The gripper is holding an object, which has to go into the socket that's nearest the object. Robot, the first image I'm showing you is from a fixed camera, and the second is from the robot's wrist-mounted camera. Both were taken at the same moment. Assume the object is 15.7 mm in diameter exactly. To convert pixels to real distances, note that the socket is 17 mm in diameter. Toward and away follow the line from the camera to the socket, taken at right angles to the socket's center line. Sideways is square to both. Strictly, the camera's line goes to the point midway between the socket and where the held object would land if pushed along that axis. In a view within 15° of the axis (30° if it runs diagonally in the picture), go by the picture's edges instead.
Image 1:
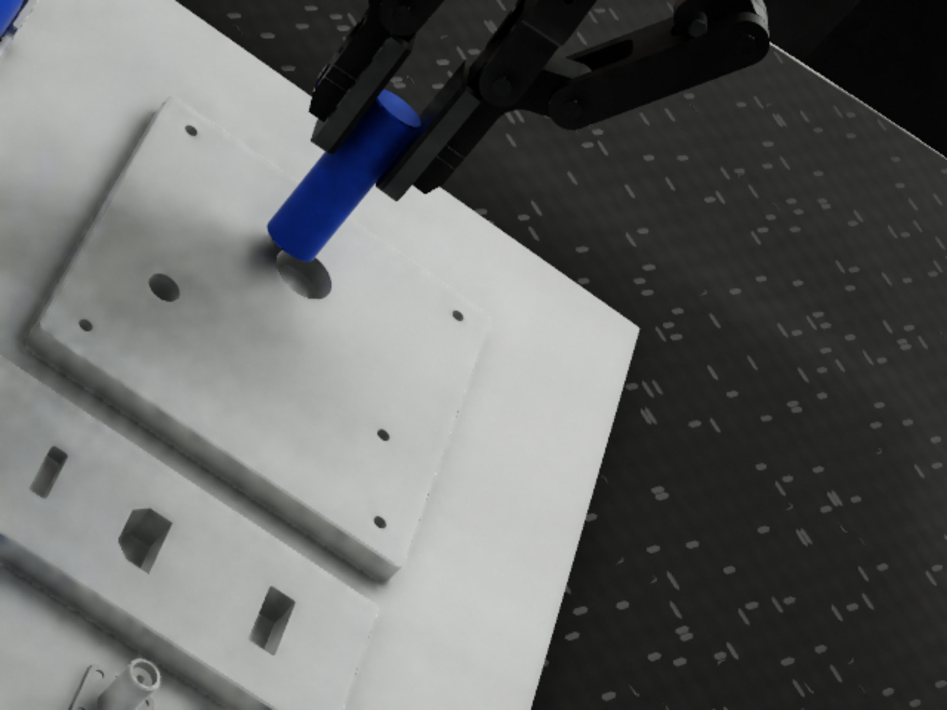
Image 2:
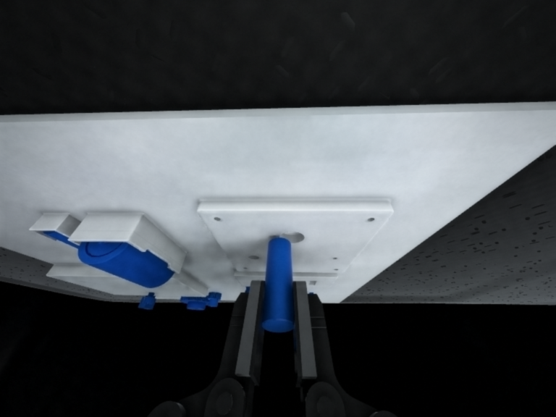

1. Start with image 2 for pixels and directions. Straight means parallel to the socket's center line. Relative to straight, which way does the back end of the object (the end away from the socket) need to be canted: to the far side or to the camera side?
Far side
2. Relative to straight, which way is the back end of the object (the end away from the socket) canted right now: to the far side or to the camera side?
Camera side
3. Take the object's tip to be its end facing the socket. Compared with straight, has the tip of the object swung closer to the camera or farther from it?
farther
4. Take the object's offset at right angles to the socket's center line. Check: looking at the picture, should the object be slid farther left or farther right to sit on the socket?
Farther right
